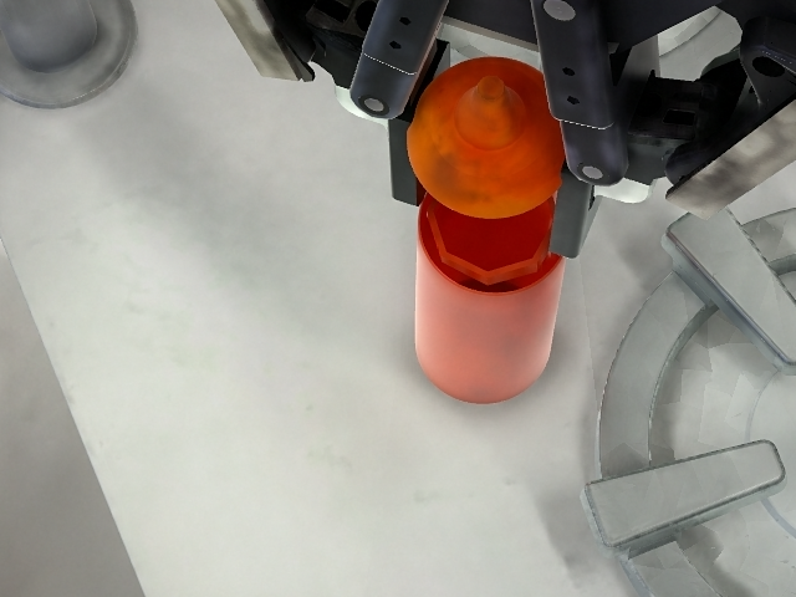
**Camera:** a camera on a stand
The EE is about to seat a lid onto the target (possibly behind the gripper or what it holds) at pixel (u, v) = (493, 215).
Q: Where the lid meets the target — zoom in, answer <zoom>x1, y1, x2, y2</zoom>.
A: <zoom>330, 0, 670, 340</zoom>
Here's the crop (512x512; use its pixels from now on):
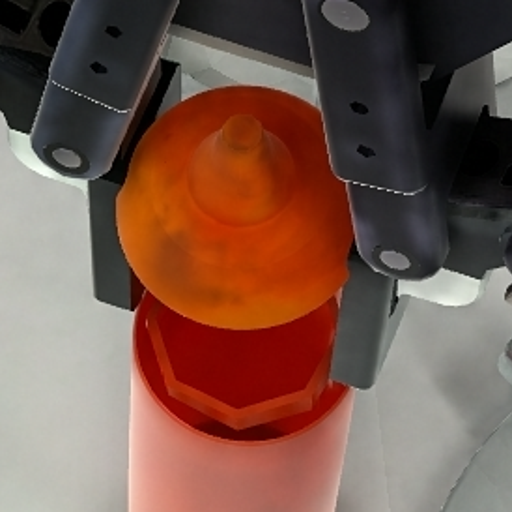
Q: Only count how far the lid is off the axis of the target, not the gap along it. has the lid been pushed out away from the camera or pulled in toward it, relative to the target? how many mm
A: pushed out away from the camera, 3.0 mm
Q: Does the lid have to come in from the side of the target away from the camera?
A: Yes
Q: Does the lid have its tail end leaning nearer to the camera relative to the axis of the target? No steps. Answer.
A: yes
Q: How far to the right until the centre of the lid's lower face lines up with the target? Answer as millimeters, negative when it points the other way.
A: -0.9
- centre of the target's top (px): (246, 324)
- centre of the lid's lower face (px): (244, 209)
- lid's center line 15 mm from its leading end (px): (238, 169)
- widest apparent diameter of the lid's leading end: 255 px
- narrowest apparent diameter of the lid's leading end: 237 px
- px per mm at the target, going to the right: 6.8
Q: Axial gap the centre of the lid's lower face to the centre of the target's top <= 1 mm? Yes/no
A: no
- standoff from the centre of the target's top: 32.8 mm
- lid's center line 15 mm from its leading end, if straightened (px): (240, 161)
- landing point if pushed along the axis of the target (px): (250, 305)
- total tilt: 4 deg
